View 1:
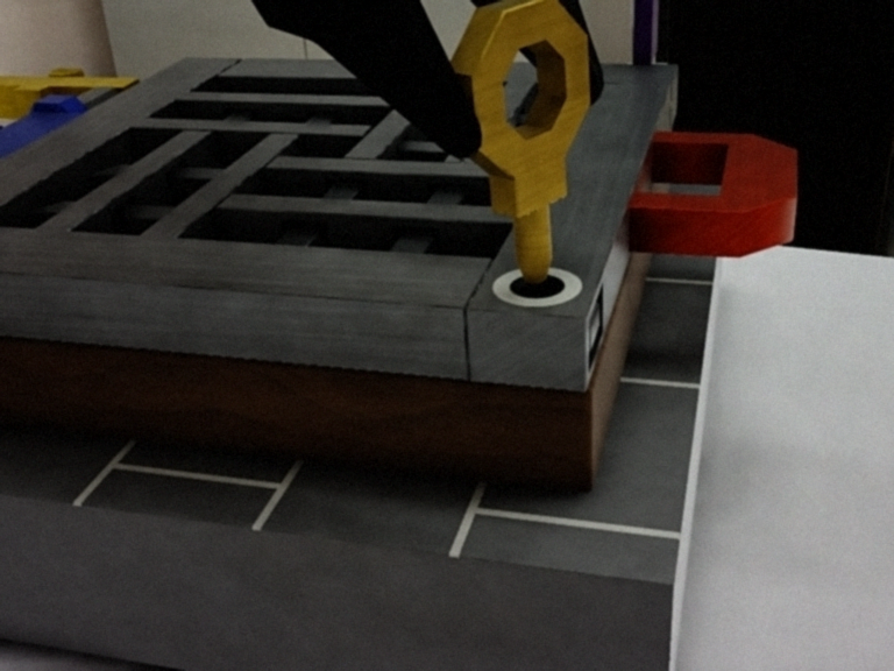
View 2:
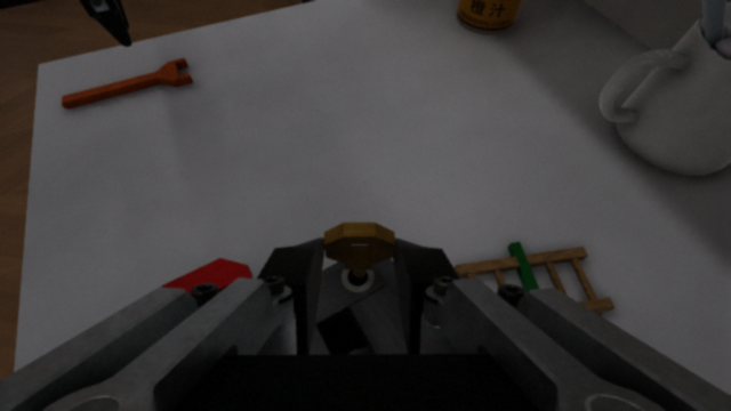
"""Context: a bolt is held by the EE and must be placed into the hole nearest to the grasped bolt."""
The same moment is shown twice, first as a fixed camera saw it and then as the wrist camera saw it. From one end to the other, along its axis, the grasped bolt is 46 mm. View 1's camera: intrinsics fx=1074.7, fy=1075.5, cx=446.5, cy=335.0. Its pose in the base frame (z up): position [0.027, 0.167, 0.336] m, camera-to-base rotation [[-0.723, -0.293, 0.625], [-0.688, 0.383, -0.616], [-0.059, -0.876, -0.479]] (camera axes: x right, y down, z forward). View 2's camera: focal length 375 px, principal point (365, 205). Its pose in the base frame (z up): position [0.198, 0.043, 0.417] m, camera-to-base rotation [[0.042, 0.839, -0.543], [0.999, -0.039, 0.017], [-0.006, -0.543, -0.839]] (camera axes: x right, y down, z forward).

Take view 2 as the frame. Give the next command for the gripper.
Swing the bolt's upper end 3 degrees farther from the camera, pivoting on its lower end. Move the bolt 0.8 mm left. Then slide it straight in.
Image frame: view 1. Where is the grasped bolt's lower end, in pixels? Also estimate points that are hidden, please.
(535, 279)
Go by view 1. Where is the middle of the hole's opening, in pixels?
(537, 286)
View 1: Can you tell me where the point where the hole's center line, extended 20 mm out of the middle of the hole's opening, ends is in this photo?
(534, 173)
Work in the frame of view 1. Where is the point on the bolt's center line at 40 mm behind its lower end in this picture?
(517, 39)
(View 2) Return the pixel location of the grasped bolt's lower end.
(359, 274)
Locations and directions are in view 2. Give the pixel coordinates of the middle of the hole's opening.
(357, 276)
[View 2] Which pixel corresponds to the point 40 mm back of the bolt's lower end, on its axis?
(359, 236)
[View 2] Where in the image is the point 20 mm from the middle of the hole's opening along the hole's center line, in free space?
(356, 257)
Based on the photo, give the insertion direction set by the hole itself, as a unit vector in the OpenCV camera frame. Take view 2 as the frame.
[0.01, 0.54, 0.84]
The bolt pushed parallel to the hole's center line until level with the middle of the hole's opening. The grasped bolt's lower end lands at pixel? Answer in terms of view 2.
(359, 275)
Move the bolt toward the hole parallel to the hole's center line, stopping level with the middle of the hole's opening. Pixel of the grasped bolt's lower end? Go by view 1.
(535, 288)
